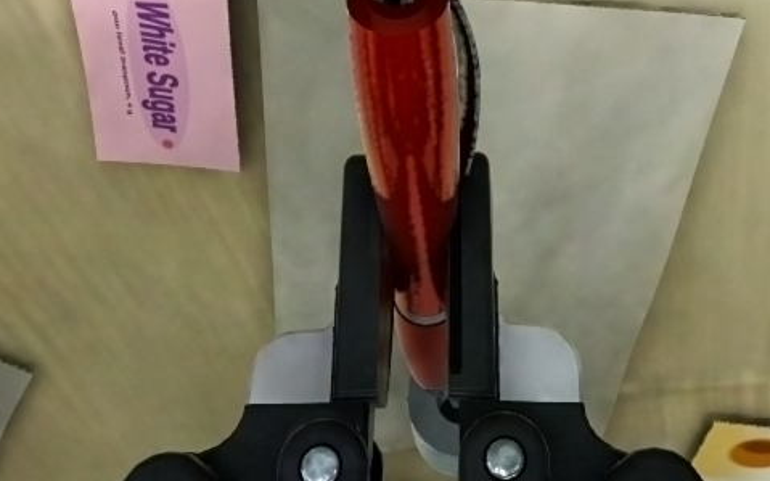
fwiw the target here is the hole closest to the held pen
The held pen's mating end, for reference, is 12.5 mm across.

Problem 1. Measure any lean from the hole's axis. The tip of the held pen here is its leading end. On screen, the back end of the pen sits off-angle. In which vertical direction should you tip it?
Down

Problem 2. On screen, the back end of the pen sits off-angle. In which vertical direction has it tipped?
Up

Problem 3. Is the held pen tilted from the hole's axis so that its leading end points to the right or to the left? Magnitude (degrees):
1° right

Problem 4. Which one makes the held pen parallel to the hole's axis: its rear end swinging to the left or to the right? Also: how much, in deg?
1° right

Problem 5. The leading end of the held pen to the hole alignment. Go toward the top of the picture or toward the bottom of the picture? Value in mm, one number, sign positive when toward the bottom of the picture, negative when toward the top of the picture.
-0.8
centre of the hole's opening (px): (462, 396)
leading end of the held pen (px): (436, 388)
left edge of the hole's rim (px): (435, 396)
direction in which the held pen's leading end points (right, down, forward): [0.01, 0.61, 0.79]
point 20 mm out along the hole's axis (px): (463, 378)

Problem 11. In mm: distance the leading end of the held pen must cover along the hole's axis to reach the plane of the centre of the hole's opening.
Can't tell exactly from nearly end-on: probably 0 to 22 mm. A side view would help.
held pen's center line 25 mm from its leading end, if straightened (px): (434, 362)
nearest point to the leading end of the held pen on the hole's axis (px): (462, 385)
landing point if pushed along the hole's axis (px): (437, 399)
